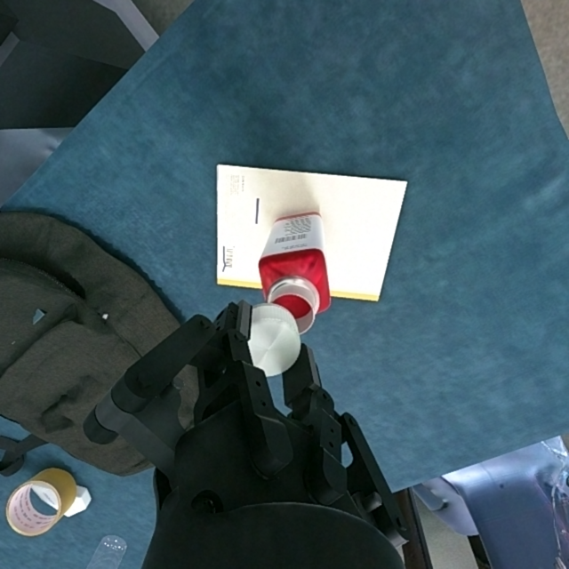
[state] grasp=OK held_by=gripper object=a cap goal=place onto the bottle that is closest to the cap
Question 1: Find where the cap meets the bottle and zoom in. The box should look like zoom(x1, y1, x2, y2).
zoom(180, 240, 340, 400)
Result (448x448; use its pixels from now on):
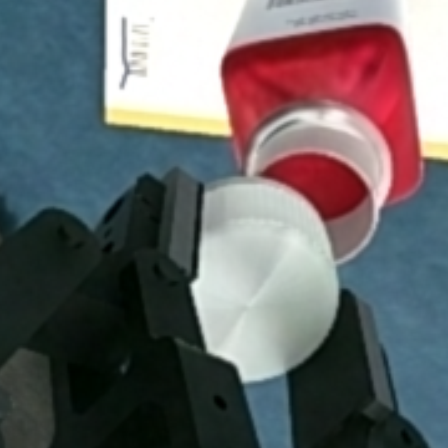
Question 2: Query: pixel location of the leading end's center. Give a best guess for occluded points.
(240, 258)
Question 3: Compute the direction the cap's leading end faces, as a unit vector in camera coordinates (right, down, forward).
[-0.13, -0.37, 0.92]
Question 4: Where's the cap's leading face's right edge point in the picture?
(328, 266)
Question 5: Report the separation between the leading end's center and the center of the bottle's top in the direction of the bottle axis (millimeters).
24.6 mm
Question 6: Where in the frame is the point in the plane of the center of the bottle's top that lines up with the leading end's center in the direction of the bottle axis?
(254, 203)
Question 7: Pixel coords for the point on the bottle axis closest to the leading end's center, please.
(302, 266)
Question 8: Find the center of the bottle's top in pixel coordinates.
(310, 210)
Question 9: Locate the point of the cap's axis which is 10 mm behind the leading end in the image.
(244, 280)
